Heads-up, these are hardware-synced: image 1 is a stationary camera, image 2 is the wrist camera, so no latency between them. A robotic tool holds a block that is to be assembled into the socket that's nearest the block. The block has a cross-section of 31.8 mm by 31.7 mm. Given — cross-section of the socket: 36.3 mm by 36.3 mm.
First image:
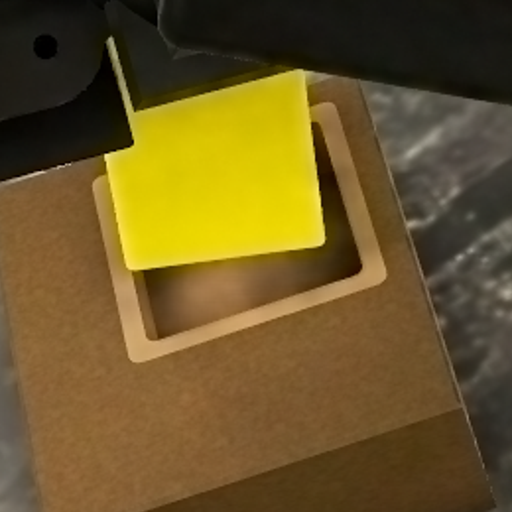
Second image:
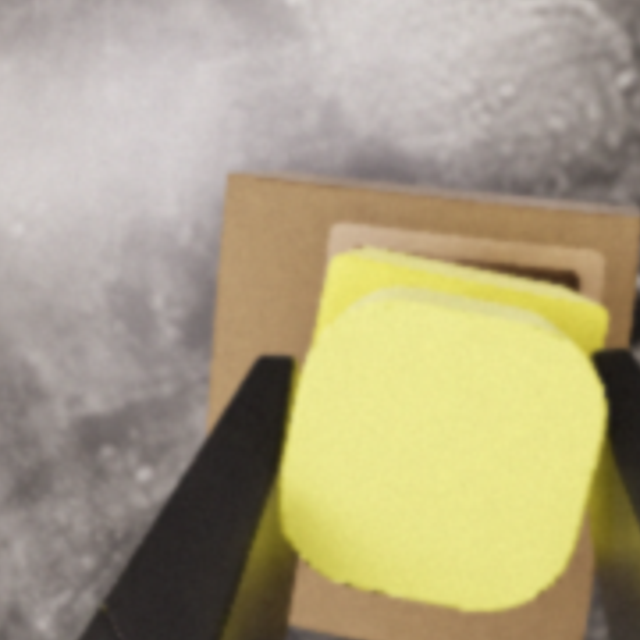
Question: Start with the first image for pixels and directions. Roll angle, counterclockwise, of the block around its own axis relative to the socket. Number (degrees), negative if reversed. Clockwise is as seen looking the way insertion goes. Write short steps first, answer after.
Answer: Across its leading end, its midline runs from (122, 207) to (317, 182)
Matched to the socket, that would run from (123, 214) to (316, 176)
So it's rolled about 6° clockwise
Final answer: -6

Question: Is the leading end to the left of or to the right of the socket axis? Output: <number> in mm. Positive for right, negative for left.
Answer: -0.2

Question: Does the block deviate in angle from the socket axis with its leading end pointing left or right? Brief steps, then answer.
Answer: Leading end at (220, 195)
10 mm back along its center line: (212, 147)
If it were straight, that would be at (203, 154)
The difference has a component of 11.1 px right
At about 6.29 px/mm, that's 11.1 / 6.29 = 1.8 mm
Its back end leans asin(1.8 / 10) = 10° that way, so its leading end points left
Final answer: Left

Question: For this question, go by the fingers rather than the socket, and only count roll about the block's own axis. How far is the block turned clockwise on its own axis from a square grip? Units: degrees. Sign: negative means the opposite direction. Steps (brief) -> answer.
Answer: Across its leading end, its midline runs from (122, 207) to (317, 182)
Square in the fingers, that would run from (126, 221) to (313, 169)
So it's rolled about 13° clockwise
Final answer: 13

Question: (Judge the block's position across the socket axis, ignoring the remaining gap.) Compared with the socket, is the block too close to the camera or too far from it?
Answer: Too far

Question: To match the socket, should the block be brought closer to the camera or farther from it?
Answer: Closer

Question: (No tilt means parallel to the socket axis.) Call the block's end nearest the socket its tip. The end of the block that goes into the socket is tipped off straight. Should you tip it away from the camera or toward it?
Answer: away

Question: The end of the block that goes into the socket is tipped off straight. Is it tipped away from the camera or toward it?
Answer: toward
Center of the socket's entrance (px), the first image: (235, 228)
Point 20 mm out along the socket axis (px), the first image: (201, 146)
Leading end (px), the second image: (442, 370)
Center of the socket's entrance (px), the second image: (451, 373)
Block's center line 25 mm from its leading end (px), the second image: (442, 399)
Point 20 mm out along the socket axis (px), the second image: (425, 405)
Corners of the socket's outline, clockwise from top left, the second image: (349, 245), (581, 271), (553, 498), (328, 463)
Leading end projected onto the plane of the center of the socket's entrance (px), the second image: (450, 361)
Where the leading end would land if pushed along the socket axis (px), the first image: (231, 221)

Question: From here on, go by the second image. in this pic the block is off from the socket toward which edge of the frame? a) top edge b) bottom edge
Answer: a

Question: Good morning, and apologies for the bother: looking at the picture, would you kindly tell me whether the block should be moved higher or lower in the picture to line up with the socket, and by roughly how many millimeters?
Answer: Lower, by 1.9 mm
